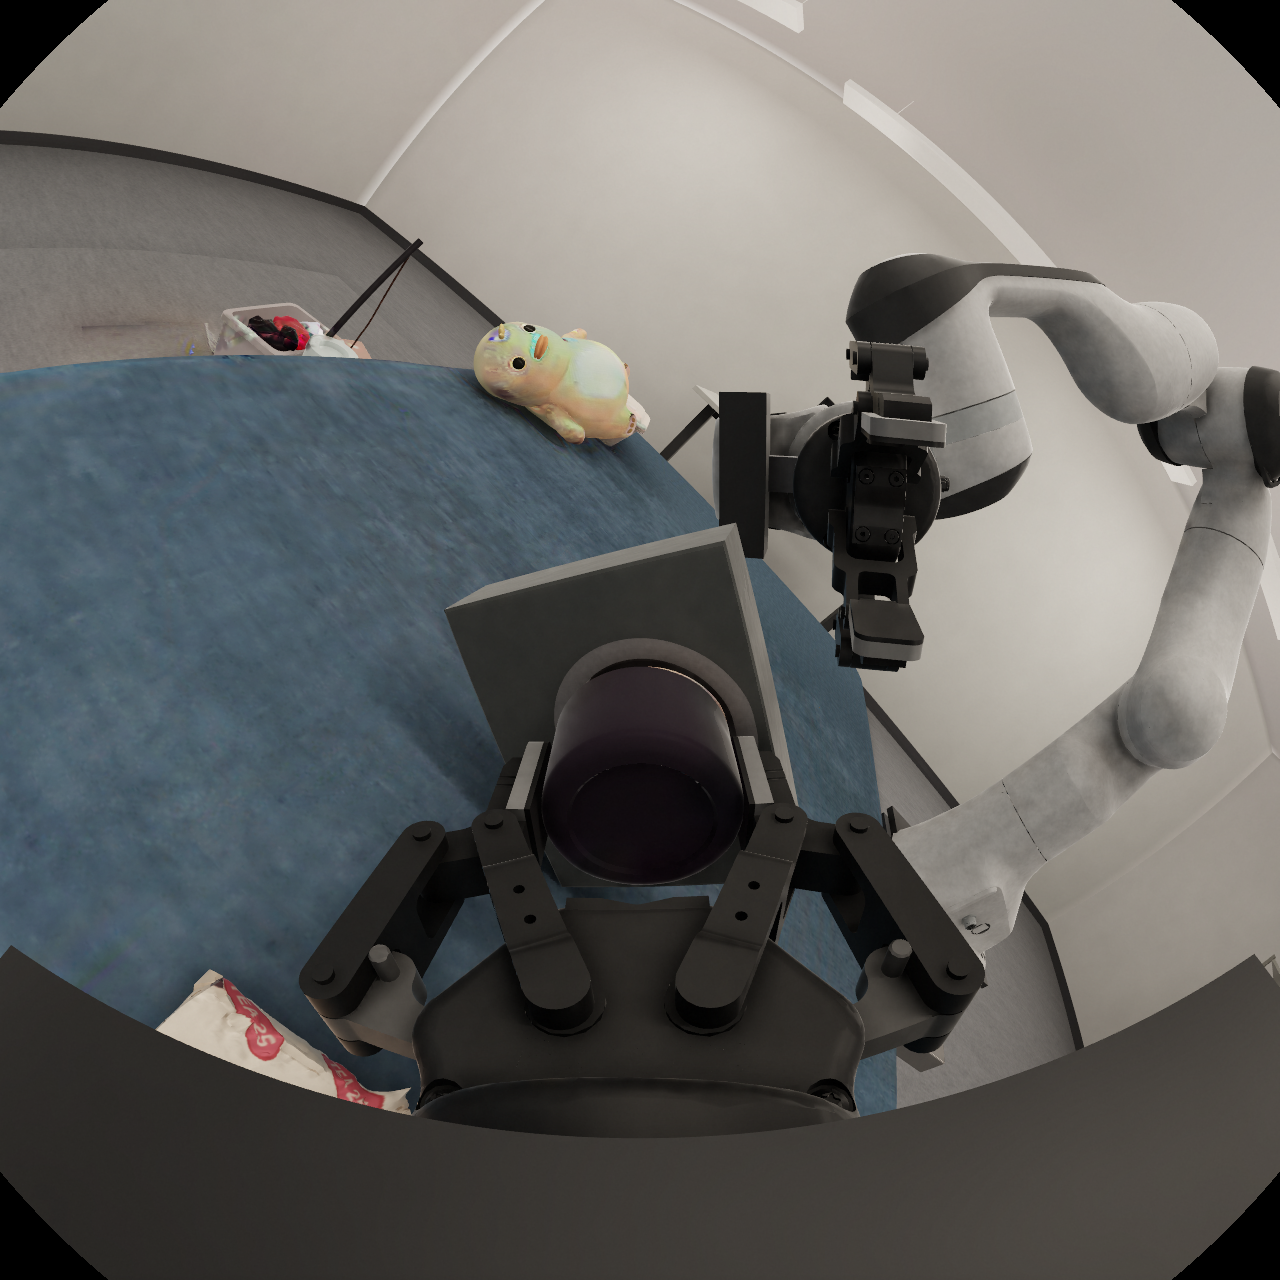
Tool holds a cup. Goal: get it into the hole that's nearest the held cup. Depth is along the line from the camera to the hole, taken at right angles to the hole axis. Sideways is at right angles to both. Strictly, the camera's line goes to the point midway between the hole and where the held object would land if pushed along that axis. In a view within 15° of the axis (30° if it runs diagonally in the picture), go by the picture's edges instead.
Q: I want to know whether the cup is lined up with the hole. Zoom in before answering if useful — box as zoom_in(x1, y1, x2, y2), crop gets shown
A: zoom_in(510, 510, 870, 870)
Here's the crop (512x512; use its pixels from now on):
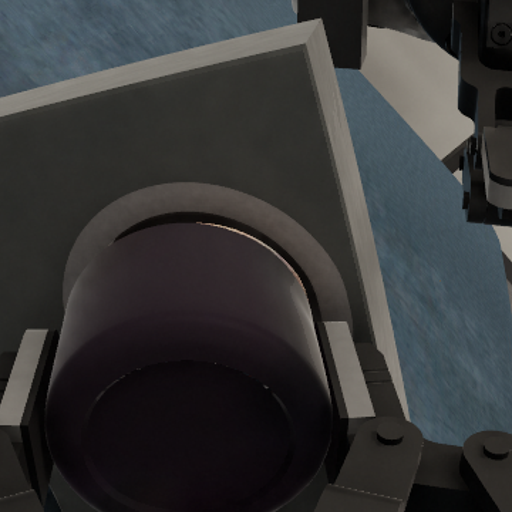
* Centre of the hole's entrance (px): (202, 322)
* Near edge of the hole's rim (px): (250, 224)
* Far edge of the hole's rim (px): (161, 405)
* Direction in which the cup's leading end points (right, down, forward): [0.01, -0.38, 0.93]
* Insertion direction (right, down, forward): [0.26, -0.36, 0.90]
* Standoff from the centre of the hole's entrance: 10.7 mm
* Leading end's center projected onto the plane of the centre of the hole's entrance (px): (201, 307)
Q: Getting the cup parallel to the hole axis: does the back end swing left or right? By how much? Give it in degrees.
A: Left, 14 deg
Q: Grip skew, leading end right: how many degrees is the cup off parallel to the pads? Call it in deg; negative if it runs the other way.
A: 0
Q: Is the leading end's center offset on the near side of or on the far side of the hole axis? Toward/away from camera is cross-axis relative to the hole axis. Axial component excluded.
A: Near side
